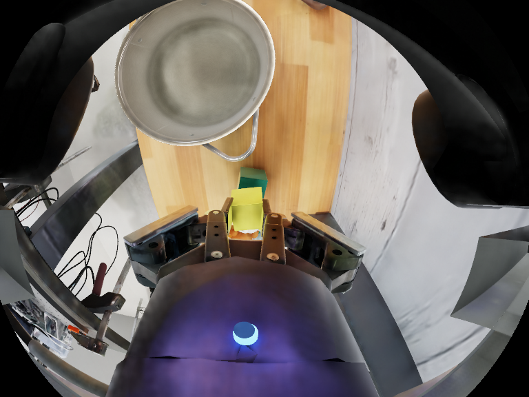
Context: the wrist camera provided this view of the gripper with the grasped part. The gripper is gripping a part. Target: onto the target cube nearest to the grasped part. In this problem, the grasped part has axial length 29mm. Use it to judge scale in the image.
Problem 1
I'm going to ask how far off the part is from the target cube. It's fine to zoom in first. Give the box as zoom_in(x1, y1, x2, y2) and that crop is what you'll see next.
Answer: zoom_in(180, 140, 280, 240)
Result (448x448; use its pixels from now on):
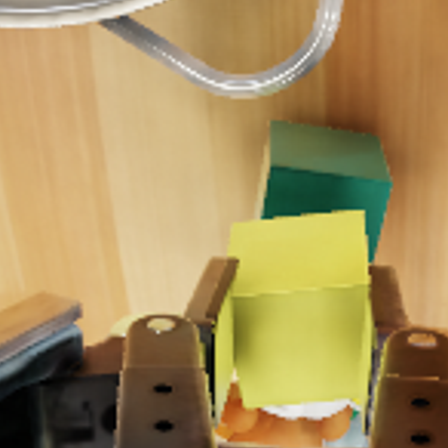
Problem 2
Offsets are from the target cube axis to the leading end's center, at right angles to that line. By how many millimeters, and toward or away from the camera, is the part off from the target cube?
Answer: 2.4 mm away from the camera.
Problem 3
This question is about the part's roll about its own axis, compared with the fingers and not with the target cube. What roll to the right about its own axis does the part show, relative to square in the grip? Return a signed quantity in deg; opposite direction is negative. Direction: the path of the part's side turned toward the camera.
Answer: -10
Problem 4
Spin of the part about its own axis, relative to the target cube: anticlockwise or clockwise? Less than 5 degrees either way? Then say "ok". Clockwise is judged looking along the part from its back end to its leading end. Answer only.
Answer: Anticlockwise
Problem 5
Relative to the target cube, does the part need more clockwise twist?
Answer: Yes.
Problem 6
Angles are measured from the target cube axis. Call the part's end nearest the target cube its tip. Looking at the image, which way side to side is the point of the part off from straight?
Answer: Right
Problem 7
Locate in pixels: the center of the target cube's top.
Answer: [320, 228]
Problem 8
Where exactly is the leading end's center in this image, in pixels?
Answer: [305, 270]
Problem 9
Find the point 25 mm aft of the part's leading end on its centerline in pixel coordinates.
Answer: [303, 337]
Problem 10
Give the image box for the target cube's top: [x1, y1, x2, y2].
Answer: [251, 164, 394, 288]
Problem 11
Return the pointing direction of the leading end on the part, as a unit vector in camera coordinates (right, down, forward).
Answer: [-0.05, -0.54, 0.84]
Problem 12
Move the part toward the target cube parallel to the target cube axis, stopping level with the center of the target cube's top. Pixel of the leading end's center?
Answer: [303, 239]
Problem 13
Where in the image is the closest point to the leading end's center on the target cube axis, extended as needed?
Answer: [324, 259]
